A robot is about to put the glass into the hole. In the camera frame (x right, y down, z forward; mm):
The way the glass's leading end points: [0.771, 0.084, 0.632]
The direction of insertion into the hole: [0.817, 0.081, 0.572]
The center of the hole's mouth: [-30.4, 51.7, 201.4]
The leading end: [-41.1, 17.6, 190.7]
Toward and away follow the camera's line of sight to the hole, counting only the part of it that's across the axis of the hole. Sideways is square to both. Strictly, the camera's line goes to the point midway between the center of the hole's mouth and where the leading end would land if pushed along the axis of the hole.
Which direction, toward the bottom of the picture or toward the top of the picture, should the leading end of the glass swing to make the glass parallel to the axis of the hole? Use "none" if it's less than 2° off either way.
none
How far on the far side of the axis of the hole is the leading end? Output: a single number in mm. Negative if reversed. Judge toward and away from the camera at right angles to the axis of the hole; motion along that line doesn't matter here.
-8
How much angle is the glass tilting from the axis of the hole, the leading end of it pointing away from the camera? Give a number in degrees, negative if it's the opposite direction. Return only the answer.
+4.3
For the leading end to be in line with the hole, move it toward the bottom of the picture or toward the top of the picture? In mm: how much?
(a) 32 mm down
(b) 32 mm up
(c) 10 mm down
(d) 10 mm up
a
